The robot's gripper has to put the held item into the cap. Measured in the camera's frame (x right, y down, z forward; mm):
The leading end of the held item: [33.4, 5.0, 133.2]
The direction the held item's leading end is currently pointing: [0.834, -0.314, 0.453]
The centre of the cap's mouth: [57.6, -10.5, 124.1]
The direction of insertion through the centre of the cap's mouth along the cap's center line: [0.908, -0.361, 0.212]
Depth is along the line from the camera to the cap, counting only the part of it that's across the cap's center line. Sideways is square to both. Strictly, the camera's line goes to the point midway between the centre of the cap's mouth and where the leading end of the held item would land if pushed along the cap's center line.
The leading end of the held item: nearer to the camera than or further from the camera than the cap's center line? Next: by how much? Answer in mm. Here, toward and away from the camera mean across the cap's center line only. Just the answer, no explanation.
15 mm further
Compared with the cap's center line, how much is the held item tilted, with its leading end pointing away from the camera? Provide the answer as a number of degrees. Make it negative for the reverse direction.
15
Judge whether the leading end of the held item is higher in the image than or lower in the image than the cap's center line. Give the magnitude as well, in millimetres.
4 mm lower
